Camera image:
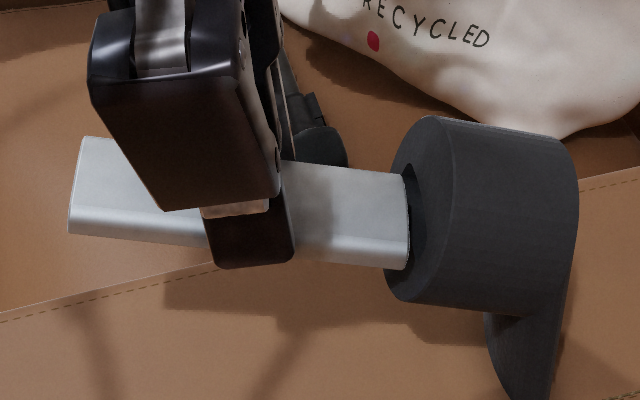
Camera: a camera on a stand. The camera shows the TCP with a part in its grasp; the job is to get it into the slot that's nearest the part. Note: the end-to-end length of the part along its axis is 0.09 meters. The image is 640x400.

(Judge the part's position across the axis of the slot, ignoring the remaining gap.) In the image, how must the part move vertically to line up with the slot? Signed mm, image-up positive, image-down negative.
+3 mm
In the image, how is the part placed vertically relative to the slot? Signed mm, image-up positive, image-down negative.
-3 mm
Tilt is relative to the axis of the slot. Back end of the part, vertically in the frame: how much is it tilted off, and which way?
2°, down
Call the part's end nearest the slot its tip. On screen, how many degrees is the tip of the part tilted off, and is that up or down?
2°, up
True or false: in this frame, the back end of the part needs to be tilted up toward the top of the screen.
True
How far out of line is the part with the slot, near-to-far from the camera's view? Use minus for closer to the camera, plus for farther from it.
-3 mm
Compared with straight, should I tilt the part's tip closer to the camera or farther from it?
Farther from the camera.
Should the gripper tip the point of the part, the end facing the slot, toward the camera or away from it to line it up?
Away from it
